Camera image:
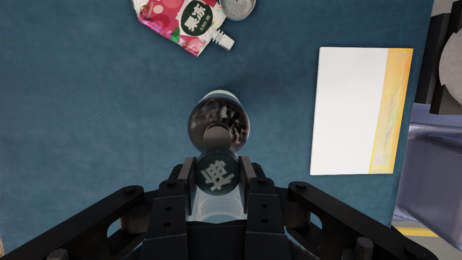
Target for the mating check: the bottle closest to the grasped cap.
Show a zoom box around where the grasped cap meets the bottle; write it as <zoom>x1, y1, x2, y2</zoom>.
<zoom>180, 100, 290, 210</zoom>
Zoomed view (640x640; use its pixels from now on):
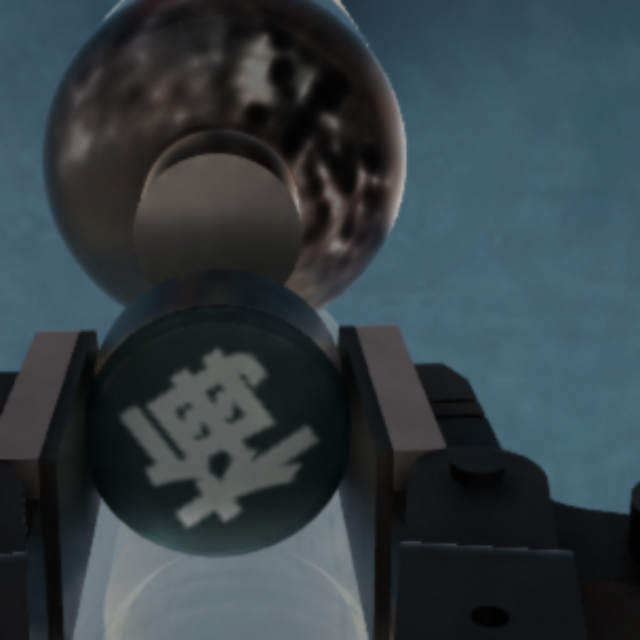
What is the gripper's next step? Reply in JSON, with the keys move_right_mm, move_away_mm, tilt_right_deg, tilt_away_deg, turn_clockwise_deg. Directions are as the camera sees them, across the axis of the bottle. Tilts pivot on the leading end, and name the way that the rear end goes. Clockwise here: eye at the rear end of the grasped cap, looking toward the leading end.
{"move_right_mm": -1.5, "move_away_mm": -9.3, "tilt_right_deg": -1, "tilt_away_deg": 0, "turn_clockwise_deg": 0}
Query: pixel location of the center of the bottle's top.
(217, 235)
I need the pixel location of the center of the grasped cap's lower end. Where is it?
(219, 386)
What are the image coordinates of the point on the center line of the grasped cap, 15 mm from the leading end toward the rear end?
(218, 439)
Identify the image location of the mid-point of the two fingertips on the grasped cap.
(219, 426)
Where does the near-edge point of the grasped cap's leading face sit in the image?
(227, 268)
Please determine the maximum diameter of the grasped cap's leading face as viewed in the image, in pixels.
249 px
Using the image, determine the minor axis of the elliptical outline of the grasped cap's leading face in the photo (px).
231 px
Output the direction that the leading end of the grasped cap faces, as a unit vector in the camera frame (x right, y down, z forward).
[-0.05, -0.23, 0.97]
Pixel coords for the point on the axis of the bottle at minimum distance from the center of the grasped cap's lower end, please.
(211, 312)
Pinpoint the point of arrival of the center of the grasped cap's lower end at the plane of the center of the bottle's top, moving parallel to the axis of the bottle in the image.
(224, 298)
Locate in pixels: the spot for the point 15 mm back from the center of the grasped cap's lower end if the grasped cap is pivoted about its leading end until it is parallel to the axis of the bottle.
(216, 439)
